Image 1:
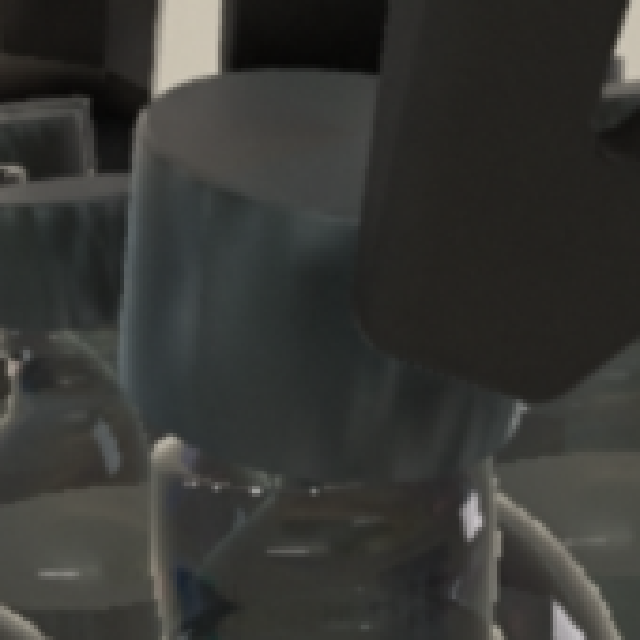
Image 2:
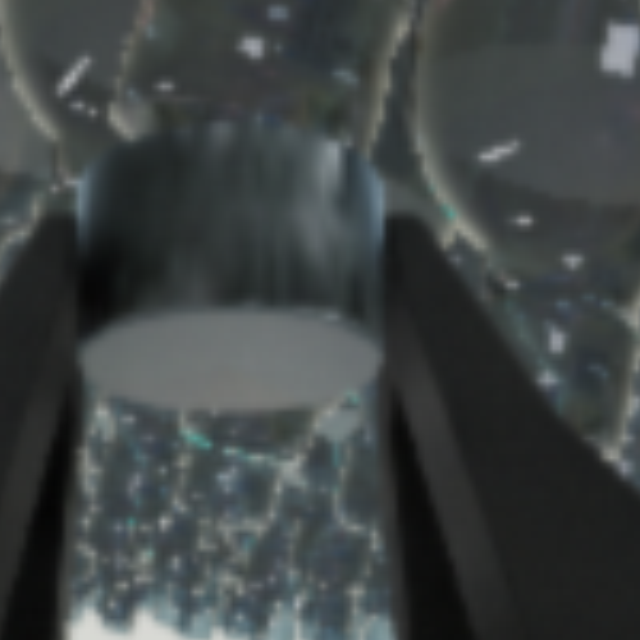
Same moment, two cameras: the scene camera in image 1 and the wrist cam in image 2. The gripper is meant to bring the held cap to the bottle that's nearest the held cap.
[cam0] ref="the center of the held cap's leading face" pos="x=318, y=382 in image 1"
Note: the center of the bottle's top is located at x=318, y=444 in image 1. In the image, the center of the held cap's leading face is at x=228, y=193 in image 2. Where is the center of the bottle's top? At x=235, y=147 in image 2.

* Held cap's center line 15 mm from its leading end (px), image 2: x=229, y=345
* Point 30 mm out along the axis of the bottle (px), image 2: x=152, y=455
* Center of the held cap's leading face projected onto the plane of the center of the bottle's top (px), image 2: x=240, y=148
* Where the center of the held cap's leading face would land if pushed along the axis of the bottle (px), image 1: x=320, y=446
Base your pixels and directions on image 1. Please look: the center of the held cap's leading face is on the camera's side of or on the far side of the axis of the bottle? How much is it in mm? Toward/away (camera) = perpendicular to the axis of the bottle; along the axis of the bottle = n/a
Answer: 0 mm
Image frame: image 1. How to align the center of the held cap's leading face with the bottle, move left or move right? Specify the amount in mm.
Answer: 0 mm
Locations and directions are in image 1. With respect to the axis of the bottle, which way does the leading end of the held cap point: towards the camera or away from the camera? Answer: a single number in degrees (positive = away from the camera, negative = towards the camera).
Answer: 11.9
